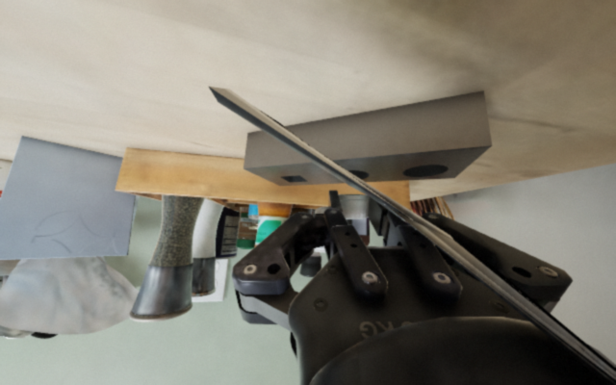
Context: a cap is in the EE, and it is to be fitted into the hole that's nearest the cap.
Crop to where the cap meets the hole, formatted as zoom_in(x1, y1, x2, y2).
zoom_in(280, 140, 380, 240)
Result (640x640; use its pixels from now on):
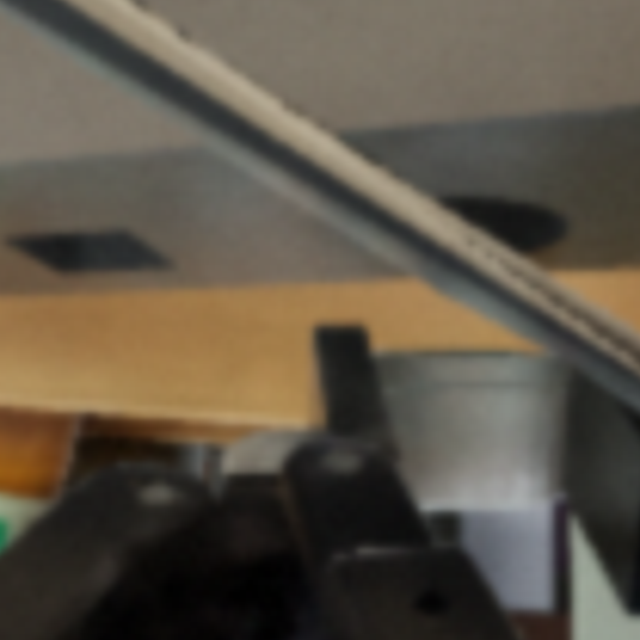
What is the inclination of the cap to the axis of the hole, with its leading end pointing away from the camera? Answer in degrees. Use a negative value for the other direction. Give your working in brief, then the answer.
If it were straight, the cap would be seen about 79° from end-on
It's seen about 92° from end-on
Its back end leans 92 - 79 = 13° farther from the camera, so its leading end points closer to the camera
Final answer: -13
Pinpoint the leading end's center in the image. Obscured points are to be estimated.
(456, 353)
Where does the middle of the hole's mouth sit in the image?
(455, 232)
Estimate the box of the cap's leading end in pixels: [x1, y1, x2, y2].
[344, 349, 572, 357]
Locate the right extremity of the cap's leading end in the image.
(572, 354)
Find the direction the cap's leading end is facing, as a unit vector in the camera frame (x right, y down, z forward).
[0.01, -1.00, -0.03]
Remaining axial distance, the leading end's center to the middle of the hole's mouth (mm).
18.6 mm
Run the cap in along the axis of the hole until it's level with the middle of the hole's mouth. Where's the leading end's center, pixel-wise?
(457, 221)
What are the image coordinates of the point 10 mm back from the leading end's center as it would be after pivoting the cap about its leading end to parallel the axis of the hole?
(455, 426)
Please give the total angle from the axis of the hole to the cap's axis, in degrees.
13
